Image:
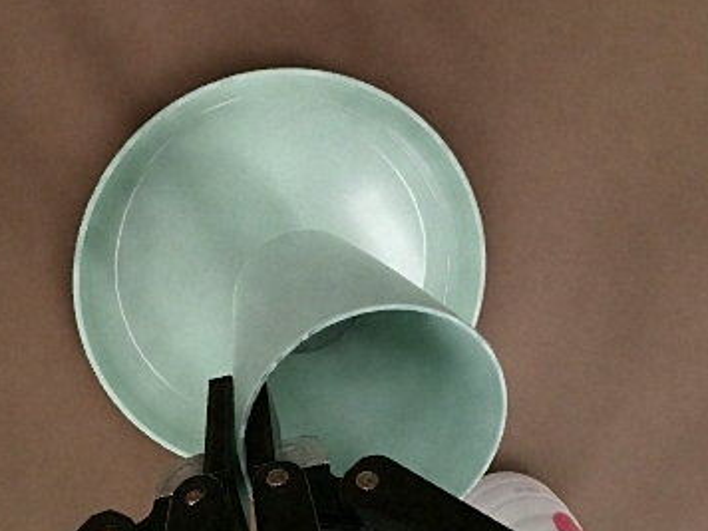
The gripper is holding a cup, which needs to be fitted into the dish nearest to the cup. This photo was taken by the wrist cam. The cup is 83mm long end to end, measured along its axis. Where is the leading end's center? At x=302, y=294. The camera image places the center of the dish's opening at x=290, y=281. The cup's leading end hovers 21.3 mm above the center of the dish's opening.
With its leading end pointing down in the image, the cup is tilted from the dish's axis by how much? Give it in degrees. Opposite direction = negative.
-7
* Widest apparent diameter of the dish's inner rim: 408 px
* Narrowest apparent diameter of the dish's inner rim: 386 px
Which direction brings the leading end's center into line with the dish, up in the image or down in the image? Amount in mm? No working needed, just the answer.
Down, 1.2 mm
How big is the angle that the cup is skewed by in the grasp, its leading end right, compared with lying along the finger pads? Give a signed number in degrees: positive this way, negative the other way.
-7
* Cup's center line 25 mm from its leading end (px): x=319, y=325
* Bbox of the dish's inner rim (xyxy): [81, 75, 481, 470]
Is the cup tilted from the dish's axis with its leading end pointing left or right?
Left
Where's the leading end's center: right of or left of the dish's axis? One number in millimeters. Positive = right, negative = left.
0.6
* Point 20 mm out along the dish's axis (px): x=300, y=296
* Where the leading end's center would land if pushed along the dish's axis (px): x=291, y=279
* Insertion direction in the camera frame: [-0.15, -0.13, 0.98]
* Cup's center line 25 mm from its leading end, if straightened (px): x=317, y=316
